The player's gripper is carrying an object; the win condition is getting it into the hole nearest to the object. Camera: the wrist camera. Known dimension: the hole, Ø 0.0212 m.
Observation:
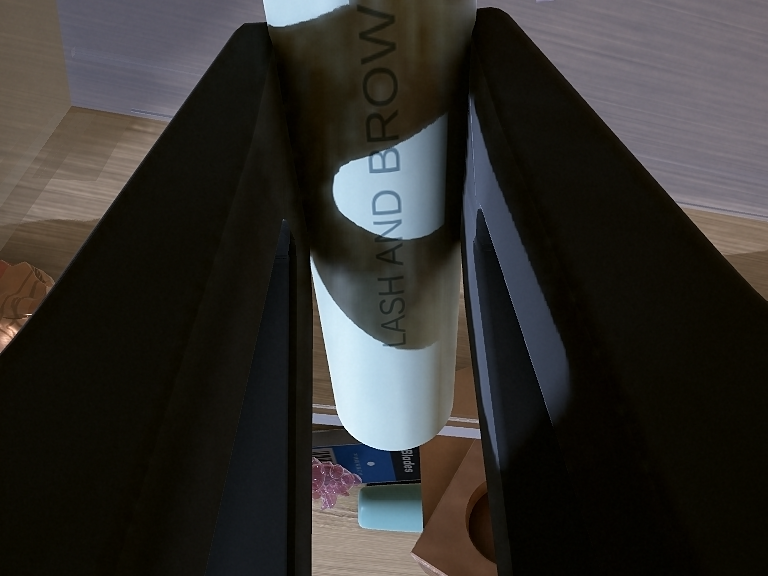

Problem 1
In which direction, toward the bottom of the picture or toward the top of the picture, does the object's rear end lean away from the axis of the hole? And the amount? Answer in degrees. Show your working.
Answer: Leading end at (394, 398)
50 mm back along its center line: (374, 76)
If it were straight, that would be at (281, 139)
The difference has a component of 60.0 px toward the top of the picture
At about 8.96 px/mm, that's 60.0 / 8.96 = 6.7 mm
Its rear end leans asin(6.7 / 50) = 8° that way, so its leading end points toward the bottom of the picture
Answer: Up, 8 deg

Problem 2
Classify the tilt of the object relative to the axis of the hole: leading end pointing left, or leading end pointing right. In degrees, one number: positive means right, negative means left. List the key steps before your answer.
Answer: Leading end at (394, 398)
50 mm back along its center line: (374, 76)
If it were straight, that would be at (281, 139)
The difference has a component of 87.0 px right
At about 12.66 px/mm, that's 87.0 / 12.66 = 6.9 mm
Its rear end leans asin(6.9 / 50) = 8° that way, so its leading end points left
Answer: -8

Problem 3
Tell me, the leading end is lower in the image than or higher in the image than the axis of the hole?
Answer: Lower

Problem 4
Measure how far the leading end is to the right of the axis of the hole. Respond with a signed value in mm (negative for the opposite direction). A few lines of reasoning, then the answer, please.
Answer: Leading end at (394, 398), hole at (510, 519)
Gap along the axis ≈ 78.7 mm
Pushed straight in, it lands at (449, 526)
Its miss has a component of 60.9 px left
Scale that way ≈ 4.23 px/mm
Offset = 60.9 / 4.23 = 14.4 mm
Answer: -14.4
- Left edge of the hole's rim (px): (465, 521)
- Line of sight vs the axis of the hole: 13 deg
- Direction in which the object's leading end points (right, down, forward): [0.04, 0.65, 0.76]
